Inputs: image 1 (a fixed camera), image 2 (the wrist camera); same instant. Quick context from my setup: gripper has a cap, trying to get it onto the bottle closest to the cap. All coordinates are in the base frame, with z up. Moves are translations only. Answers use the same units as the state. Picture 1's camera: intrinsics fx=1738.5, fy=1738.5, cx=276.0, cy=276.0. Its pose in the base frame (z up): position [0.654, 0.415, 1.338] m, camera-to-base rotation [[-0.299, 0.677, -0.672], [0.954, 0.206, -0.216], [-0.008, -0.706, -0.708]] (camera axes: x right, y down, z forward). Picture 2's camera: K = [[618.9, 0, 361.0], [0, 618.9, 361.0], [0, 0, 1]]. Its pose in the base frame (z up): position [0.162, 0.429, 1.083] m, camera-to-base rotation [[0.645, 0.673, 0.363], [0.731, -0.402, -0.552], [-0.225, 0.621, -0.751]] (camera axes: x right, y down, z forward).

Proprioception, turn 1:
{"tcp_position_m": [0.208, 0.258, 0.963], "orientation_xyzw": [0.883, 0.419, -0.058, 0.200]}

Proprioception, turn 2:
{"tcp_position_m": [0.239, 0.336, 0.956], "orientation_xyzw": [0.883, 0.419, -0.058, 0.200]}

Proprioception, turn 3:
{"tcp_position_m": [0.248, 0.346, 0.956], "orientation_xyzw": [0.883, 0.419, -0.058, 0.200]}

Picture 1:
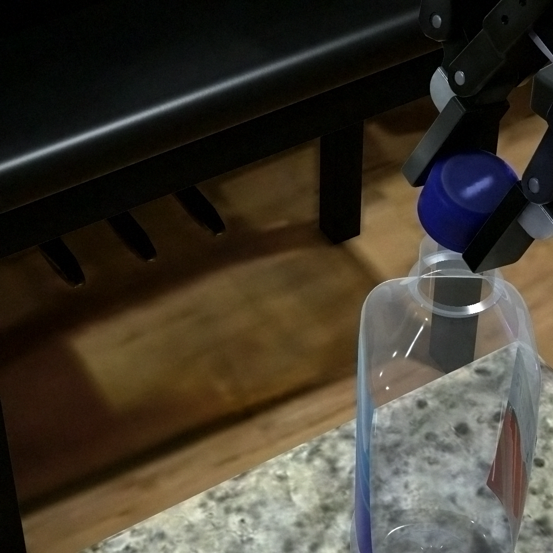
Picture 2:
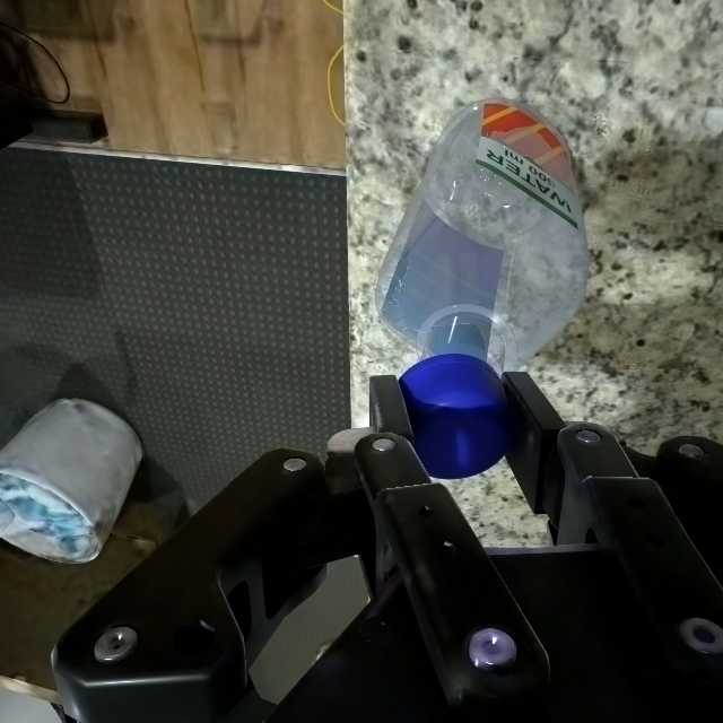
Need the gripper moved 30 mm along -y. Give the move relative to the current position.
[0.000, -0.030, 0.000]
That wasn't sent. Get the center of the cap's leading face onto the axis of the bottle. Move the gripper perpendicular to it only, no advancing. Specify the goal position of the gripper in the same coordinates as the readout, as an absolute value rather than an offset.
[0.251, 0.346, 0.956]
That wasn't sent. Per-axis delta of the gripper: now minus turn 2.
[0.009, 0.010, 0.000]
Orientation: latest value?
[0.883, 0.419, -0.058, 0.200]
